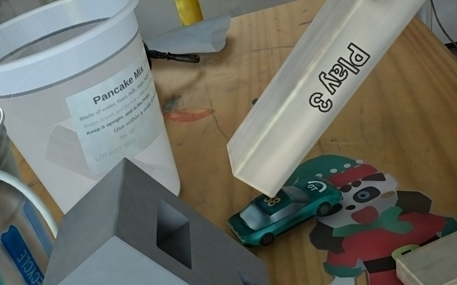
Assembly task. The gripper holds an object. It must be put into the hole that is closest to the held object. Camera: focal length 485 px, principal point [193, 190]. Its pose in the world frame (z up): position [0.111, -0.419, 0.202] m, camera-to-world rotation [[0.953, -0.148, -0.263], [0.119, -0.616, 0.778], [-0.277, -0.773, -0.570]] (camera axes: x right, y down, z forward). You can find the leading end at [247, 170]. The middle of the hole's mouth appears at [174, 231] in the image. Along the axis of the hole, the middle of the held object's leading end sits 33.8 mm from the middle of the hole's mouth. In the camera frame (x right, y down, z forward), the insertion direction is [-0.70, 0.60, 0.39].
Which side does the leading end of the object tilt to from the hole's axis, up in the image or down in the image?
Down

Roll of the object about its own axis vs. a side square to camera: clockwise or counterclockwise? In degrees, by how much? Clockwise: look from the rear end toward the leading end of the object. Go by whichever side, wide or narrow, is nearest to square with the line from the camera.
19° counterclockwise

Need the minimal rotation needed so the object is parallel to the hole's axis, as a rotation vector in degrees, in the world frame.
[2, 12, -7]

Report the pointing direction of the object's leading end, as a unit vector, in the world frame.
[-0.71, -0.26, -0.65]

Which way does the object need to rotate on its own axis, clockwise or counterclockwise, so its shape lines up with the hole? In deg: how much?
7° counterclockwise

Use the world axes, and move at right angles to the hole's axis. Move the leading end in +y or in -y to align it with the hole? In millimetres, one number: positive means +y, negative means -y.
-0.1
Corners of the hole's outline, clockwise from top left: [158, 196], [189, 219], [191, 270], [156, 246]
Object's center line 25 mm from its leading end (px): [296, 104]
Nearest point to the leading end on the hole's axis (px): [248, 171]
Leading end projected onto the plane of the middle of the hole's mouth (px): [173, 231]
